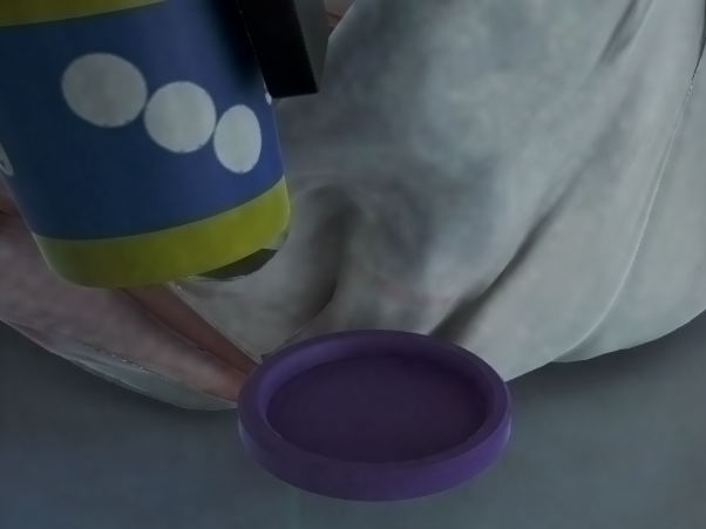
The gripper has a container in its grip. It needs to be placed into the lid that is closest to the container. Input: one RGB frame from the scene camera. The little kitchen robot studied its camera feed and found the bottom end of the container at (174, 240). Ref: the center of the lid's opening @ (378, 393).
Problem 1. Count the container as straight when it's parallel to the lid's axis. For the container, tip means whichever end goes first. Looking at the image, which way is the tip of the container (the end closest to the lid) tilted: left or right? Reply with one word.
right
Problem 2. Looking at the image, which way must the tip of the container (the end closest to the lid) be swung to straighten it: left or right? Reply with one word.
left
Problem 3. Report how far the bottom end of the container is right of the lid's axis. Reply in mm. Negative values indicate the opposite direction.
-33.1
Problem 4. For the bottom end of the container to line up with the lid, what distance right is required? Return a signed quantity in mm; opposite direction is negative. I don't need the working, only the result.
33.1
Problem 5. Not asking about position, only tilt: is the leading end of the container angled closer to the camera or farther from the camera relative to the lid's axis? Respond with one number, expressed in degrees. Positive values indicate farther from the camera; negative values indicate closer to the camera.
-6
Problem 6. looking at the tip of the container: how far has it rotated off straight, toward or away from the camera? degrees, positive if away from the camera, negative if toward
-6°
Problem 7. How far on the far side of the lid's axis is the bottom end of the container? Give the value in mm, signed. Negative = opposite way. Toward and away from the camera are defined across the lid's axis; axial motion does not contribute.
-1.8
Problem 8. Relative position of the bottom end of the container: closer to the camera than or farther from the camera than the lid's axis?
closer
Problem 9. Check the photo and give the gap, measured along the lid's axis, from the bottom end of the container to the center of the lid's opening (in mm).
32.5 mm
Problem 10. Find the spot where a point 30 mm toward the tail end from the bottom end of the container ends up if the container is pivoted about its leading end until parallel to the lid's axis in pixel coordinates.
(153, 52)
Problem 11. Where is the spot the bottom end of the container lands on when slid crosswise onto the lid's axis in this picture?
(379, 237)
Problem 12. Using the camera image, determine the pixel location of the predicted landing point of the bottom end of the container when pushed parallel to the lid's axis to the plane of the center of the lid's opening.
(193, 405)
